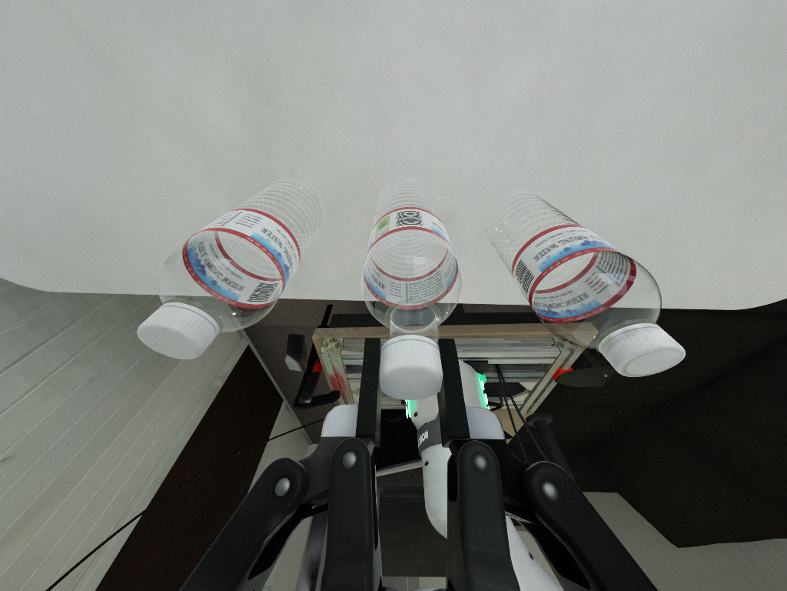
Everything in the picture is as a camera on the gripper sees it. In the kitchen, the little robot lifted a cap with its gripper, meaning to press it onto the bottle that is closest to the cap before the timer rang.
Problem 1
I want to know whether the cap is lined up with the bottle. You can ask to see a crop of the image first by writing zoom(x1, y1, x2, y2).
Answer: zoom(330, 270, 490, 430)
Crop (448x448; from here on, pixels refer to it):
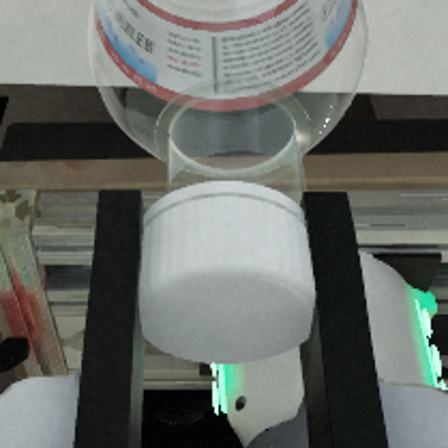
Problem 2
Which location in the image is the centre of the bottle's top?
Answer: (232, 141)
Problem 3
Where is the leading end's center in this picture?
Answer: (223, 238)
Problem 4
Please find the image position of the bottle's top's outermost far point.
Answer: (234, 191)
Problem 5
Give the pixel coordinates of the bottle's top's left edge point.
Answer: (154, 144)
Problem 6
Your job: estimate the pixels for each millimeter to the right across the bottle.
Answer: 5.3
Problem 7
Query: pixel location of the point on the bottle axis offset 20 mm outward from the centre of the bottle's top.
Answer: (238, 229)
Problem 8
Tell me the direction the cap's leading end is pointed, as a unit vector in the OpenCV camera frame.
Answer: [0.02, -0.63, 0.78]
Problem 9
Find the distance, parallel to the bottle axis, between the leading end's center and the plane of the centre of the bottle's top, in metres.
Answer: 0.022 m
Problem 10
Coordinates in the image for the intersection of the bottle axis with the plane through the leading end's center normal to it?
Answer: (238, 238)
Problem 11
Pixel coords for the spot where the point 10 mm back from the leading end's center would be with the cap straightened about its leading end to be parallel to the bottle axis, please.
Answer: (226, 293)
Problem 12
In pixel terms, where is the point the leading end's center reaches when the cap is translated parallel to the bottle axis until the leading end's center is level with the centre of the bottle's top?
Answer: (219, 141)
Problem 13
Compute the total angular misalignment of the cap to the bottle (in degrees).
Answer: 1
